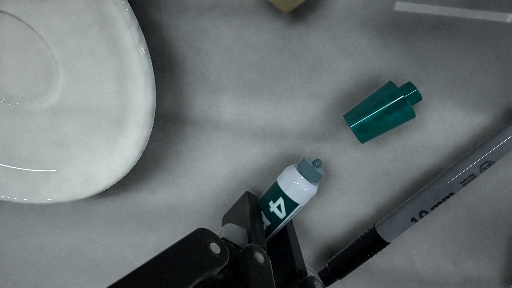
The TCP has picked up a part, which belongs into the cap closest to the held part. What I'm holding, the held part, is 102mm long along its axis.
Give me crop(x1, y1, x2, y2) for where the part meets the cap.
crop(210, 98, 400, 288)
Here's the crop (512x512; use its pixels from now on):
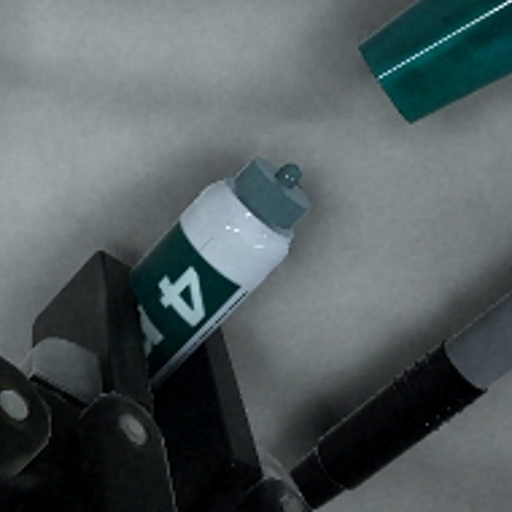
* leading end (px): (298, 165)
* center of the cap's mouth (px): (383, 85)
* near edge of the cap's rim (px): (381, 85)
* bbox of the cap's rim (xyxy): [359, 49, 407, 121]
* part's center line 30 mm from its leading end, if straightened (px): (153, 253)
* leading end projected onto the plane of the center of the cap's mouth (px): (397, 105)

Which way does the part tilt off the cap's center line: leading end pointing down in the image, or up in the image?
up
